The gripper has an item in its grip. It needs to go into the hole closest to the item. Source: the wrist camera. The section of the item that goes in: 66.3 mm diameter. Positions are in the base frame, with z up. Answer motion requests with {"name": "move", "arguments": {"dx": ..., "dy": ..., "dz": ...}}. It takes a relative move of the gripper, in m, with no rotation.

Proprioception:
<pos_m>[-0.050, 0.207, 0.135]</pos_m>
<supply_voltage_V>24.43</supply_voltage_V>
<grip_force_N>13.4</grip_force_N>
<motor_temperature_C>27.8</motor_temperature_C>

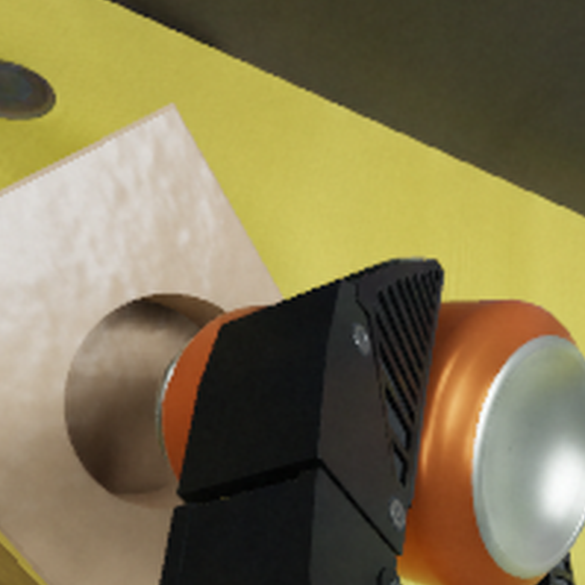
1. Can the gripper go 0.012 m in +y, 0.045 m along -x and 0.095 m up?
{"name": "move", "arguments": {"dx": -0.045, "dy": 0.012, "dz": 0.095}}
